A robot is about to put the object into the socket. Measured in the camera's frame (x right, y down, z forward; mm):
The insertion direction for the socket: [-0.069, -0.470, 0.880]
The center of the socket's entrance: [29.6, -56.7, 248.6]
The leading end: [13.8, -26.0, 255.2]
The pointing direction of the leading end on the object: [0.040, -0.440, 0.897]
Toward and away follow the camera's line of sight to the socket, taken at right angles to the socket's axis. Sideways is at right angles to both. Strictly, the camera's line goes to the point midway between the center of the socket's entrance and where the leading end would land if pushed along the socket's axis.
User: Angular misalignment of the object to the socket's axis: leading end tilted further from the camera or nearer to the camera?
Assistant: further
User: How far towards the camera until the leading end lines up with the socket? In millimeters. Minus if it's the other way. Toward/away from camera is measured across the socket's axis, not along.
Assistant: 20.5
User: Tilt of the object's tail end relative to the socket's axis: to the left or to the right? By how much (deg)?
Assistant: 4.8 degrees left
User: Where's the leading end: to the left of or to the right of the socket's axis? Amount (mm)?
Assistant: 27.5 mm left
